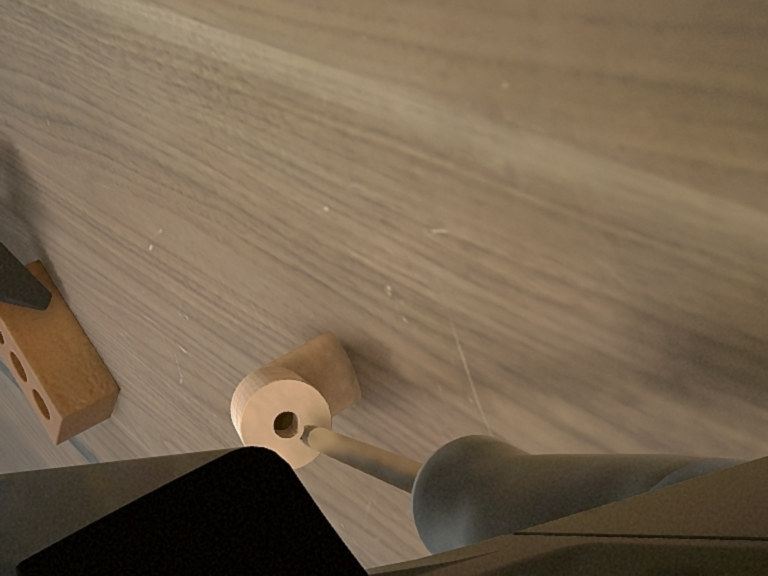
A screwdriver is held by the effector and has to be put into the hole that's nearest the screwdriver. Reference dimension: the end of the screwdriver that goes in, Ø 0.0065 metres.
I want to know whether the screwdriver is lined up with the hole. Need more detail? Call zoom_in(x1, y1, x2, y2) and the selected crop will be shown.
zoom_in(250, 380, 360, 490)
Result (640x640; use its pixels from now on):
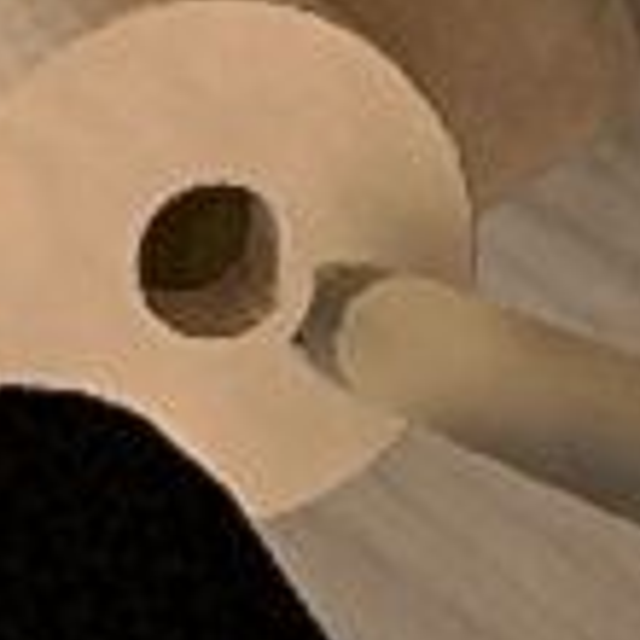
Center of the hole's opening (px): (214,261)
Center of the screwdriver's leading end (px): (329,313)
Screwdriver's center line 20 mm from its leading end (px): (439,358)
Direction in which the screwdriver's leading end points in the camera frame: [-0.35, 0.05, 0.94]
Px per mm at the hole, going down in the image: 19.3
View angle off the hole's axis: 14°
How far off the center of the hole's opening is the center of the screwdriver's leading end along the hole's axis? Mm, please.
Hard to tell from nearly end-on: about 0 to 14 mm. A look from the side would settle it.
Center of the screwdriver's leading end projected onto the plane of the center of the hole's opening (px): (323,307)
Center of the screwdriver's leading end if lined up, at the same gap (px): (219,266)
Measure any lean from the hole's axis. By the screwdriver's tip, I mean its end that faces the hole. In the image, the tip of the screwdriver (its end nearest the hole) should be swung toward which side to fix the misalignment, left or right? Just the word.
right
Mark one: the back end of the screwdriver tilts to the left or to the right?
right
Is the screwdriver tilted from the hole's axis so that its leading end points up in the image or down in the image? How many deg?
4° down
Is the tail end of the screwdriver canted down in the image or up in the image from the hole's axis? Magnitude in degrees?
4° up
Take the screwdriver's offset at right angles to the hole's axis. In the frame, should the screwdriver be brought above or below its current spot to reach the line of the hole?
Above
